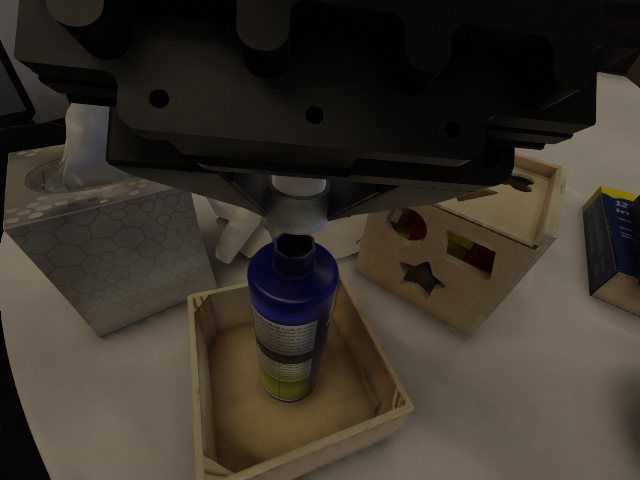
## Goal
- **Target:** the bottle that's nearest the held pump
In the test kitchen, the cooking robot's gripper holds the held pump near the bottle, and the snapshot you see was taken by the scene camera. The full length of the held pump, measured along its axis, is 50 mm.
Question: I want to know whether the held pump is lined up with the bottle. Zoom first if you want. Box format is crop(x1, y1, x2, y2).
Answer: crop(240, 150, 380, 290)
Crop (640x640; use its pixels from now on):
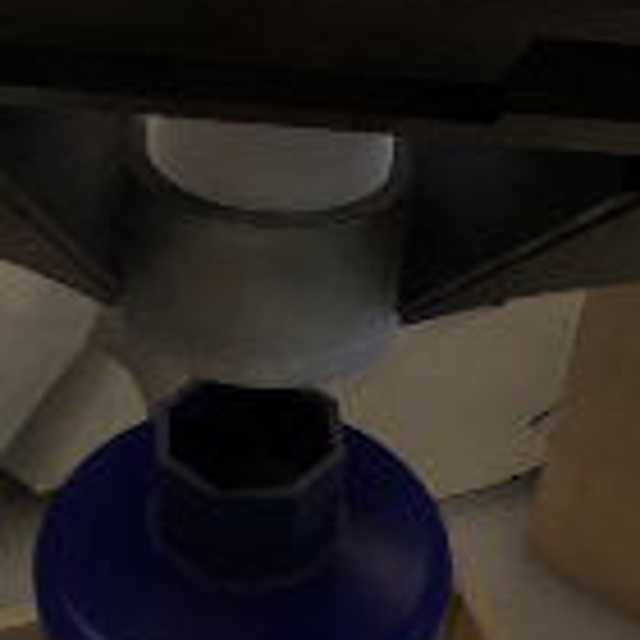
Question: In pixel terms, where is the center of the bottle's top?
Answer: [249, 429]
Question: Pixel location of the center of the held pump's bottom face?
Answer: [260, 303]
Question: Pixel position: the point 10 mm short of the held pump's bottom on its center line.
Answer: [266, 216]
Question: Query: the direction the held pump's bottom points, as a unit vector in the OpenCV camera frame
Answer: [-0.10, 0.78, 0.62]
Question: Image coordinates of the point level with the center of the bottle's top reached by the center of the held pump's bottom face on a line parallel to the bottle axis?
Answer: [254, 447]
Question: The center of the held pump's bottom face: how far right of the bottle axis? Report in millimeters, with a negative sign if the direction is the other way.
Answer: 0.6
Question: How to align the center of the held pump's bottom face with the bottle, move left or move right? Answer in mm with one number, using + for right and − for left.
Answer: -0.6
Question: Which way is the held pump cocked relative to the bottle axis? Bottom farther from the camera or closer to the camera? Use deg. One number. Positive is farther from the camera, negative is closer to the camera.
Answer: -4
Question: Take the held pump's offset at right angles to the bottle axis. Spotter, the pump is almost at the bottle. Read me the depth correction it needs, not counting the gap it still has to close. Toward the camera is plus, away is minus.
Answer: -2.9 mm
